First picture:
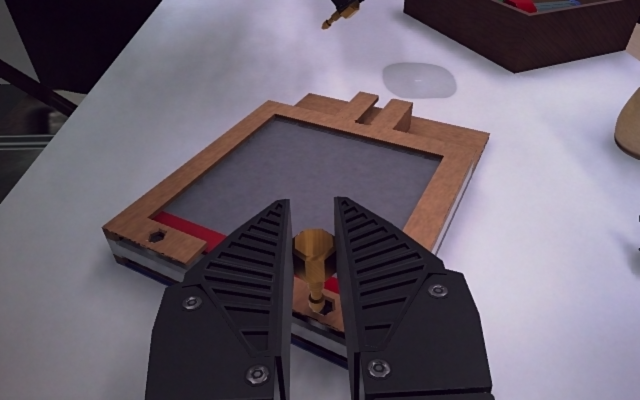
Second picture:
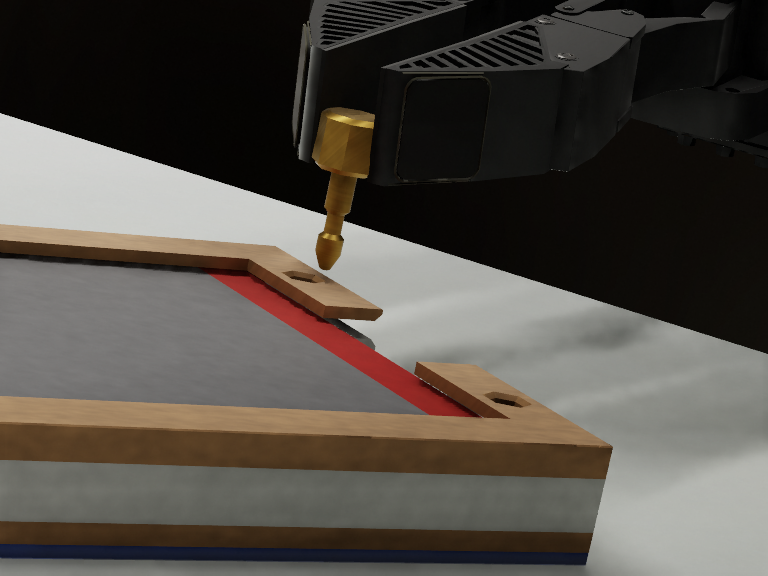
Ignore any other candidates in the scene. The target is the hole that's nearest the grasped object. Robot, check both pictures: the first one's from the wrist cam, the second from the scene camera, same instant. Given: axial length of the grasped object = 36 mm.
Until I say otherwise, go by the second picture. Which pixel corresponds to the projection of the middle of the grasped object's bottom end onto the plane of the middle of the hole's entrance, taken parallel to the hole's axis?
(322, 278)
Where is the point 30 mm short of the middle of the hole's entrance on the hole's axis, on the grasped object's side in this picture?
(329, 149)
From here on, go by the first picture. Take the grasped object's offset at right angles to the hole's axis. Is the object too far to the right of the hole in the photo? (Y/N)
N
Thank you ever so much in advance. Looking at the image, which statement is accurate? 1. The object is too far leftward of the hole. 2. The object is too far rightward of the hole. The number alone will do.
1
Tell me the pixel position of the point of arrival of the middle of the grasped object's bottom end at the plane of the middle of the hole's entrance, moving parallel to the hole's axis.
(317, 313)
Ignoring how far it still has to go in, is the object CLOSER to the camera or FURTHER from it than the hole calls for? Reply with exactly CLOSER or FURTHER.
CLOSER
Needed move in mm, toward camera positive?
-4.1 mm
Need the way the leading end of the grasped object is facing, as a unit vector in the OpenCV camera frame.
[0.03, 0.78, 0.63]
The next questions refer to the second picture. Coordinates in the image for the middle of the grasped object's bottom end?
(324, 269)
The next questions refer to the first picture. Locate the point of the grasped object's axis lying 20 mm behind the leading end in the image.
(315, 275)
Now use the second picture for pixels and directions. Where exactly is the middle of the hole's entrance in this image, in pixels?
(303, 276)
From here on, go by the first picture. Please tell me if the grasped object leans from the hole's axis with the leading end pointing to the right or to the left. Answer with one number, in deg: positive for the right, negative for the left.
0.6
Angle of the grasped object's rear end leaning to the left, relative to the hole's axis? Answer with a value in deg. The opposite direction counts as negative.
0.6
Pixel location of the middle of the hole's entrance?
(323, 305)
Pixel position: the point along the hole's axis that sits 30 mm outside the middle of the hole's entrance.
(322, 251)
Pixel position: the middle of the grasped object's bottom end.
(317, 310)
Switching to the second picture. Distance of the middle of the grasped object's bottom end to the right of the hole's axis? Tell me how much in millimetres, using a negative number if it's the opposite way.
4.3
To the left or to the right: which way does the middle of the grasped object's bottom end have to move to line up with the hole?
Left
